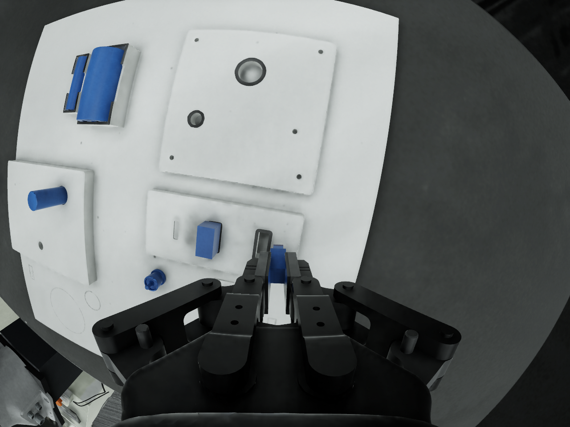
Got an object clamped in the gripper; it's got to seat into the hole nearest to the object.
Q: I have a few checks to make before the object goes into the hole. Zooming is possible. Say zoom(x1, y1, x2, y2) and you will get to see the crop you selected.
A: zoom(240, 200, 340, 300)
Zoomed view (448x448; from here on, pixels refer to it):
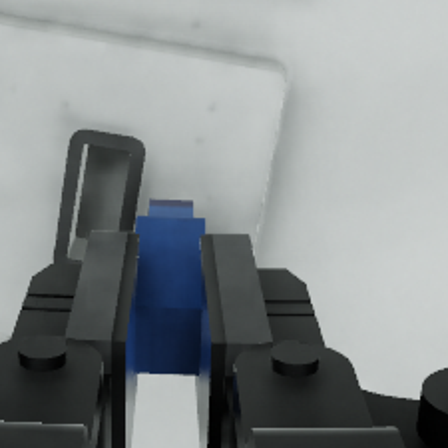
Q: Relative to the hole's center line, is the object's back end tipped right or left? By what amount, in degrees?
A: right, 3 degrees
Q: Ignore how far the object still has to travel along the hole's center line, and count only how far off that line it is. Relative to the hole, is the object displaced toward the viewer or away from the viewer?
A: Away from the viewer
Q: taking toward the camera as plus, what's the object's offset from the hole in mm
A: -1.9 mm
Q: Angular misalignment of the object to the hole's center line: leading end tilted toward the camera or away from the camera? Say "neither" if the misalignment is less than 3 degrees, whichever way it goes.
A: toward
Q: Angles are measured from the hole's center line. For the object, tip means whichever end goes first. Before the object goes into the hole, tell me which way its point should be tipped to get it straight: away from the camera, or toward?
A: Away
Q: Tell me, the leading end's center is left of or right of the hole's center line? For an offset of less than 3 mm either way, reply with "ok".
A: right
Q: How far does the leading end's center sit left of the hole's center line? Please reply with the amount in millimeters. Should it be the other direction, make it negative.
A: -12.0
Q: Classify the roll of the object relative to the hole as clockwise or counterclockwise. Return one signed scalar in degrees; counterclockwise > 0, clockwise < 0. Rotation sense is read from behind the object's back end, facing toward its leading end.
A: 7
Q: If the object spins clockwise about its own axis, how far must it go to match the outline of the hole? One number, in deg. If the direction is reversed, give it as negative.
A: 7
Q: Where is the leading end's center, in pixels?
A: [168, 255]
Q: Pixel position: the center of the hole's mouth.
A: [98, 206]
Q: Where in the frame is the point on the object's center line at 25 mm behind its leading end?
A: [167, 337]
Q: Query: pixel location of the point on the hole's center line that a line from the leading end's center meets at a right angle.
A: [91, 226]
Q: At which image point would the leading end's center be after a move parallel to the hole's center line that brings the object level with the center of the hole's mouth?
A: [171, 233]
